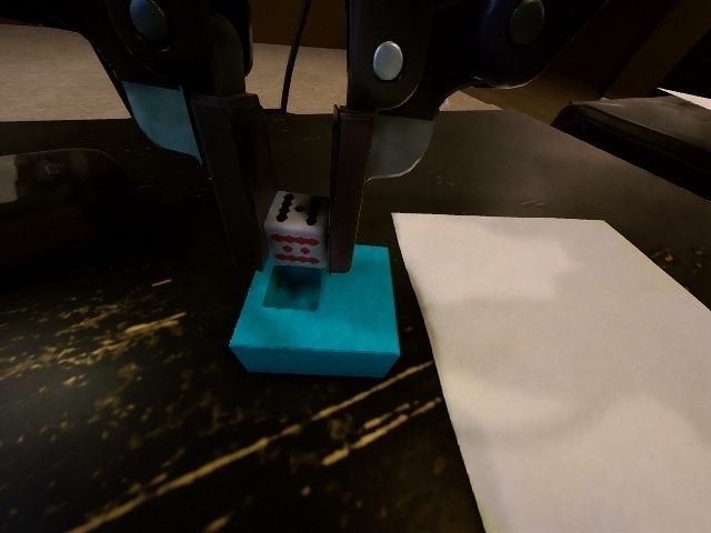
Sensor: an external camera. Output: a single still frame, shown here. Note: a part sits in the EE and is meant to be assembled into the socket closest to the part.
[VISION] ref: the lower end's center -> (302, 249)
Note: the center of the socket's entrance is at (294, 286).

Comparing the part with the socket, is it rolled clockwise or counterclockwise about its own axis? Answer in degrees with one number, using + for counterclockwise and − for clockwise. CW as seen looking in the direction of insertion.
-2

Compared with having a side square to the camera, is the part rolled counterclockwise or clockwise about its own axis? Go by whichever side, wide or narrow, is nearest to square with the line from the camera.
clockwise

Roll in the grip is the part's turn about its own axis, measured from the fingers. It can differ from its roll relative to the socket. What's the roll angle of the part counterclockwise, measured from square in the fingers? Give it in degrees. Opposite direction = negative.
-3

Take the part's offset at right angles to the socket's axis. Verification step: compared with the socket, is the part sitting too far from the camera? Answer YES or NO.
YES

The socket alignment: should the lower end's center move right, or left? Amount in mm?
4 mm left

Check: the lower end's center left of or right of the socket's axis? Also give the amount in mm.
4 mm right

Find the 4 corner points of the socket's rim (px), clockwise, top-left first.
(273, 264), (323, 268), (317, 310), (260, 307)

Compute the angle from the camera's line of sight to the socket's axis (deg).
36

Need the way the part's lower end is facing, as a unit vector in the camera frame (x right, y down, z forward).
[-0.13, 0.64, 0.76]

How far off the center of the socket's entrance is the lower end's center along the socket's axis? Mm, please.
12 mm

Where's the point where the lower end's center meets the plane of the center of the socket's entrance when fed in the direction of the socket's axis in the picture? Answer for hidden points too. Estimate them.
(304, 272)

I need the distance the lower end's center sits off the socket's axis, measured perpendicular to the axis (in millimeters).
7

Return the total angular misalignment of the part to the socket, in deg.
1
